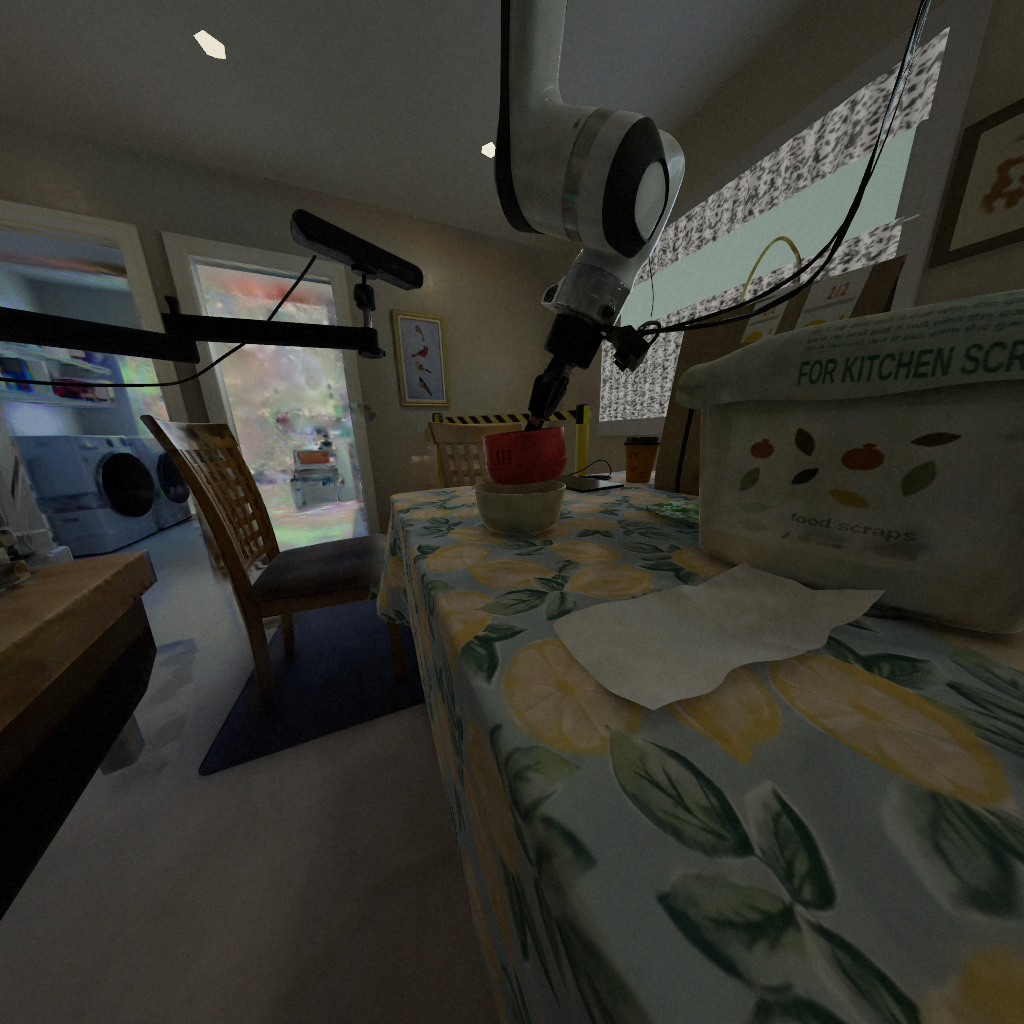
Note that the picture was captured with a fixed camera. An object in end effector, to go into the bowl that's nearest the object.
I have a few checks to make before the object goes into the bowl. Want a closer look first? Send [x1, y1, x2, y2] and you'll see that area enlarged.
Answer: [430, 370, 630, 570]
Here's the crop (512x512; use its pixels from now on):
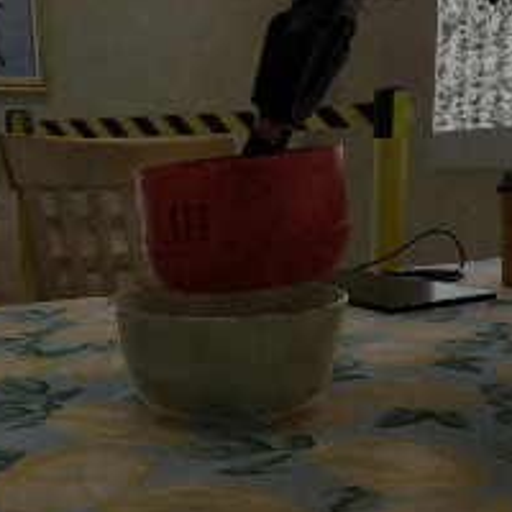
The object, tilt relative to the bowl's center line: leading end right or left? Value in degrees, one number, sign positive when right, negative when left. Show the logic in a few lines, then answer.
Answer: Leading end at [248, 275]
50 mm back along its center line: [240, 191]
If it were straight, that would be at [247, 190]
The difference has a component of 6.9 px left
At about 1.71 px/mm, that's 6.9 / 1.71 = 4.0 mm
Its top leans asin(4.0 / 50) = 5° that way, so its leading end points right
Answer: 5
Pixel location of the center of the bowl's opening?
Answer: [227, 295]
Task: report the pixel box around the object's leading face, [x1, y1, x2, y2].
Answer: [160, 259, 338, 294]
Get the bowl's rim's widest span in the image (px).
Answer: 232
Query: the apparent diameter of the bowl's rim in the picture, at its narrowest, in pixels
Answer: 38
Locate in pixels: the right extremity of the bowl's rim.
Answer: [343, 293]
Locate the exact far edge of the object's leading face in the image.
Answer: [247, 262]
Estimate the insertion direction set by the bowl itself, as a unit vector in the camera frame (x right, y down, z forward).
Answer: [0.03, 0.97, 0.25]
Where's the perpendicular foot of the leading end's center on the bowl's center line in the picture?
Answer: [226, 275]
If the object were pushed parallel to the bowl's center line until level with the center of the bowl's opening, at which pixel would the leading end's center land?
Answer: [249, 295]
